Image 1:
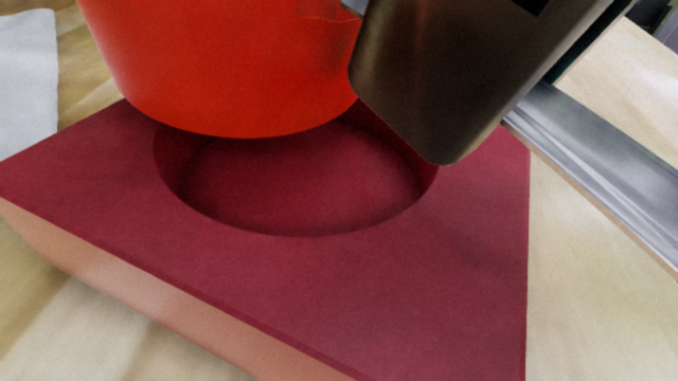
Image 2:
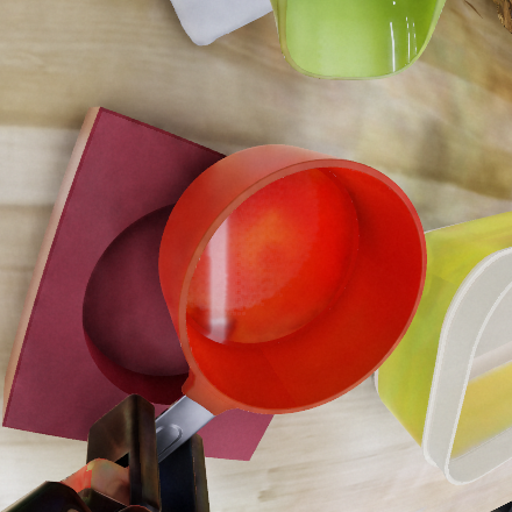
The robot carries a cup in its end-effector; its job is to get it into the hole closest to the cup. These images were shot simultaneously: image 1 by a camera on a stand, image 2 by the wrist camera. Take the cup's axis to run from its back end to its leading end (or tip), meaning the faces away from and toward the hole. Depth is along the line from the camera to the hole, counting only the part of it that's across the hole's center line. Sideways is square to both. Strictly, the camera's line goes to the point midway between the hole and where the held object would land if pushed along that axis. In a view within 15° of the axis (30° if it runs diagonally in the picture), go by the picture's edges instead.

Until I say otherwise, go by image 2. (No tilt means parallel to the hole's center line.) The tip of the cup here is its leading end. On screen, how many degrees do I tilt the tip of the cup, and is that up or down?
4°, down
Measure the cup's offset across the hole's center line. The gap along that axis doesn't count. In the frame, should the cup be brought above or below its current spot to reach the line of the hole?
Below
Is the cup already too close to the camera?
No
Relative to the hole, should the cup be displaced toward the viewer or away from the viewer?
Toward the viewer
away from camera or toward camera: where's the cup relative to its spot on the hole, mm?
away from camera, 2.4 mm
